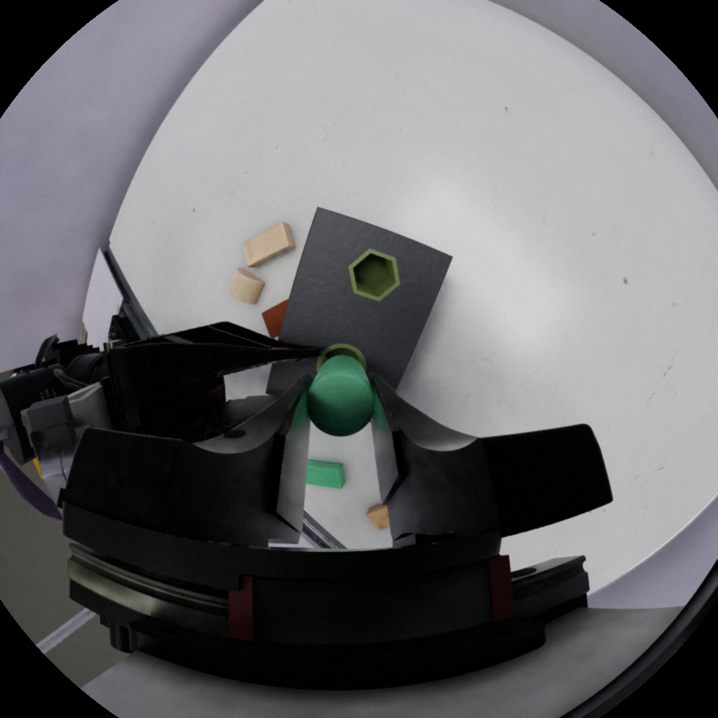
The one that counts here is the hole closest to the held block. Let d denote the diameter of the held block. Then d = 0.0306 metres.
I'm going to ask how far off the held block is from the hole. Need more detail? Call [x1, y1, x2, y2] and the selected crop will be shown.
[260, 250, 480, 470]
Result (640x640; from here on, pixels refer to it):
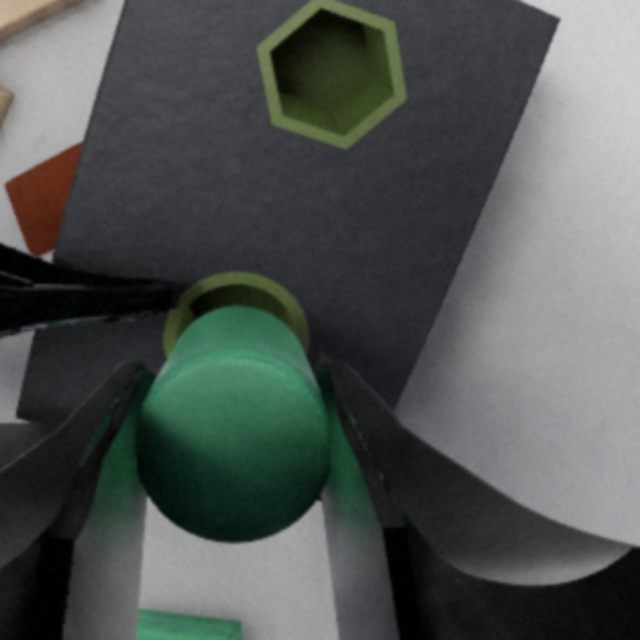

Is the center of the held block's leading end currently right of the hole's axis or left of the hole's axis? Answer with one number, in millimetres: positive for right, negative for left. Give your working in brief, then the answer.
Leading end at (237, 374), hole at (236, 341)
Gap along the axis ≈ 33.7 mm
Pushed straight in, it lands at (238, 312)
Its miss has a component of 1.6 px right
Scale that way ≈ 3.92 px/mm
Offset = 1.6 / 3.92 = 0.4 mm
Answer: 0.4

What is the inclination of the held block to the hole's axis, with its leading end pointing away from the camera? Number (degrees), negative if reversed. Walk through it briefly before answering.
Leading end at (237, 374)
50 mm back along its center line: (234, 430)
If it were straight, that would be at (238, 514)
The difference has a component of 75.3 px towards the camera
At about 5.03 px/mm, that's 75.3 / 5.03 = 15.0 mm
Its rear end leans asin(15.0 / 50) = 17° that way, so its leading end points away from the camera
Answer: 17

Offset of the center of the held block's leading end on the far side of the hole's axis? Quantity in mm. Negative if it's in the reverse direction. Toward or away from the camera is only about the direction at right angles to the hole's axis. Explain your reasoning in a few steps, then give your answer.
Leading end at (237, 374), hole at (236, 341)
Gap along the axis ≈ 33.7 mm
Pushed straight in, it lands at (238, 312)
Its miss has a component of 28.7 px towards the camera
Scale that way ≈ 3.58 px/mm
Offset = 28.7 / 3.58 = 8.0 mm
Answer: -8.0
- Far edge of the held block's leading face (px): (237, 442)
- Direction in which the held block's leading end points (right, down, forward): [-0.05, -0.11, 0.99]
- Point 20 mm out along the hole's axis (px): (236, 377)
